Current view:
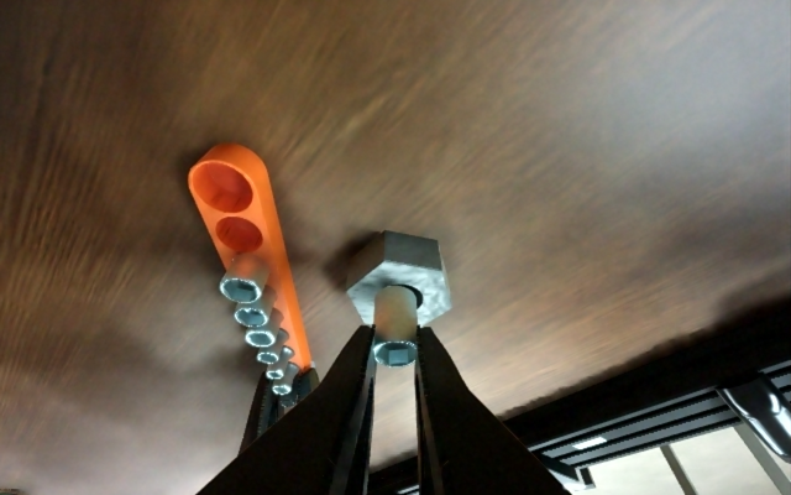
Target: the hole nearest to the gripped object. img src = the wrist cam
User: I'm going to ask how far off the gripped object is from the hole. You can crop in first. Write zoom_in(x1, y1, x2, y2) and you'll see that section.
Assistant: zoom_in(320, 240, 460, 380)
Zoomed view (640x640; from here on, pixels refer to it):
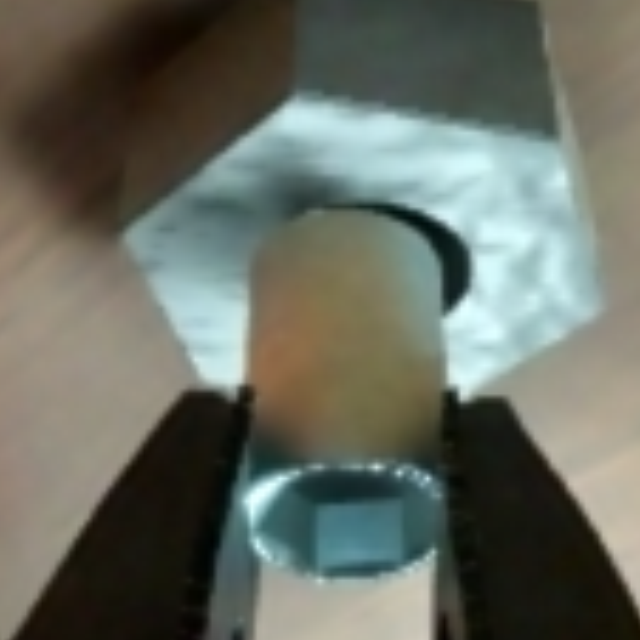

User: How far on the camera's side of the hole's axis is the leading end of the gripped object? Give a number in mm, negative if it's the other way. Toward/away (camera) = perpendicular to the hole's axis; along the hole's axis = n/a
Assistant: +5.7

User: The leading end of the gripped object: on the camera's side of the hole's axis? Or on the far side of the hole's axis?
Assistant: Camera's side

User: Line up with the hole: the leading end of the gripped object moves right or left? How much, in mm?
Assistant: 1.8 mm right

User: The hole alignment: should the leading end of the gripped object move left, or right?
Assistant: Right
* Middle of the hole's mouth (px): (368, 273)
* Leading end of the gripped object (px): (344, 270)
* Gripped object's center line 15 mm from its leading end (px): (343, 444)
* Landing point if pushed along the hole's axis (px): (344, 223)
